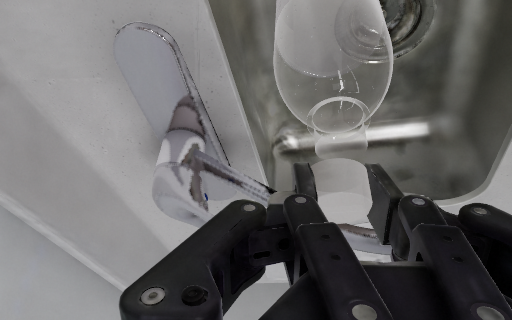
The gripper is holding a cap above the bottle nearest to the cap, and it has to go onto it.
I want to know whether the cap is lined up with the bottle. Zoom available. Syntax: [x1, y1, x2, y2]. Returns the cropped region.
[250, 20, 450, 220]
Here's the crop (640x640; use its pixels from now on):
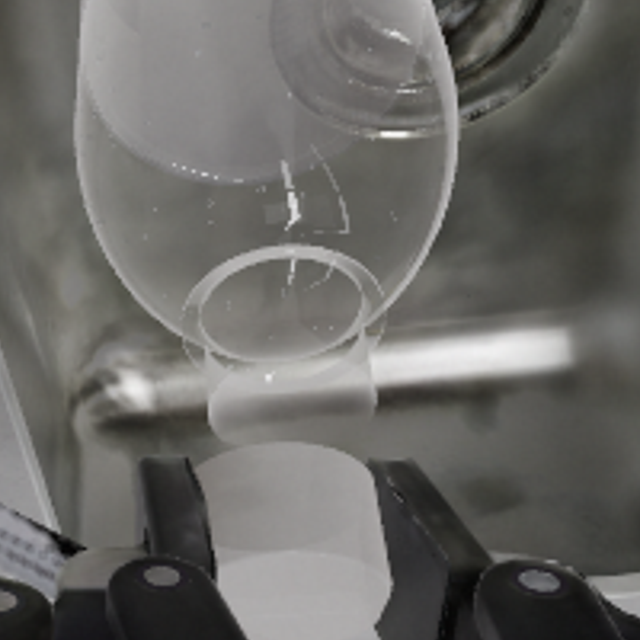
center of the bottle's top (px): (282, 329)
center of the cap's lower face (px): (272, 500)
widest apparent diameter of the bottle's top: 206 px
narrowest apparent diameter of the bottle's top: 140 px
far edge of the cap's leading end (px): (278, 550)
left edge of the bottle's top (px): (181, 341)
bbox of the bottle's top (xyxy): [181, 253, 385, 395]
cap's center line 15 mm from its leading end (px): (282, 590)
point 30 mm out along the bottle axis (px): (298, 473)
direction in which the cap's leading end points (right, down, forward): [0.03, -0.81, 0.58]
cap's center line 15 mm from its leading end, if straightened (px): (280, 587)
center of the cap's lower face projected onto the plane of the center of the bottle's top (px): (256, 333)
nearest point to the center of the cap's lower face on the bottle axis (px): (301, 497)

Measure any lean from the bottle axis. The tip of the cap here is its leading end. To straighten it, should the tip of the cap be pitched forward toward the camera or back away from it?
The tip should be pitched back away from the camera.

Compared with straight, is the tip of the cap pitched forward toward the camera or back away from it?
The tip is pitched forward toward the camera.
